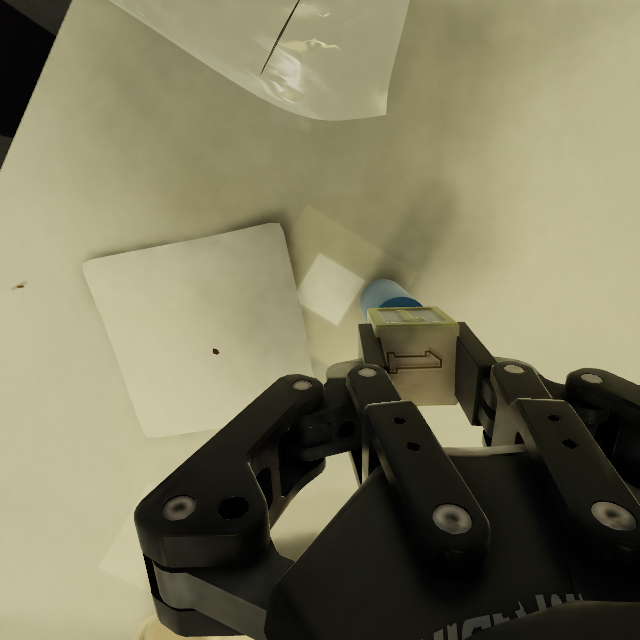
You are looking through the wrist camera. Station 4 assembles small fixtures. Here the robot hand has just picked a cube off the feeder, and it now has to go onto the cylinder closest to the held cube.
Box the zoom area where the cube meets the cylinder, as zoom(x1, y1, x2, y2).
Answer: zoom(340, 250, 480, 390)
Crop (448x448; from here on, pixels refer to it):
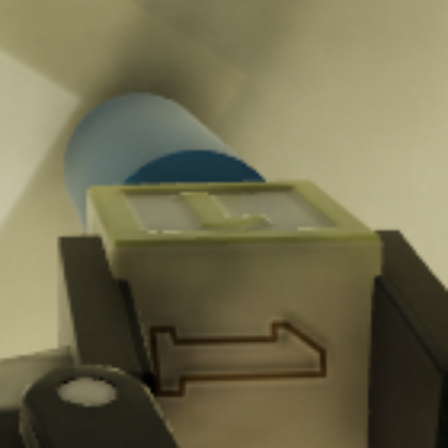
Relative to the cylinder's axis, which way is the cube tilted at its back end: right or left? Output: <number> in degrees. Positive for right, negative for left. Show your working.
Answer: Leading end at (200,295)
30 mm back along its center line: (249,367)
If it were straight, that would be at (253,374)
The difference has a component of 4.7 px left
At about 9.08 px/mm, that's 4.7 / 9.08 = 0.5 mm
Its back end leans asin(0.5 / 30) = 1° that way, so its leading end points right
Final answer: -1
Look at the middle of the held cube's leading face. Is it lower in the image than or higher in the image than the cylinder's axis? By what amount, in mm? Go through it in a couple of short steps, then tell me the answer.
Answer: Leading end at (200,295), cylinder at (193,242)
Gap along the axis ≈ 33.6 mm
Pushed straight on, it lands at (158,232)
Its miss has a component of 9.9 px up in the image
Scale that way ≈ 6.31 px/mm
Offset = 9.9 / 6.31 = 1.6 mm
Final answer: higher, 1.6 mm
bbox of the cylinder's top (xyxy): [100, 150, 285, 332]
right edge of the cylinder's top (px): (287,242)
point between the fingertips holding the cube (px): (220,312)
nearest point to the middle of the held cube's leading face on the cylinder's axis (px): (242,307)
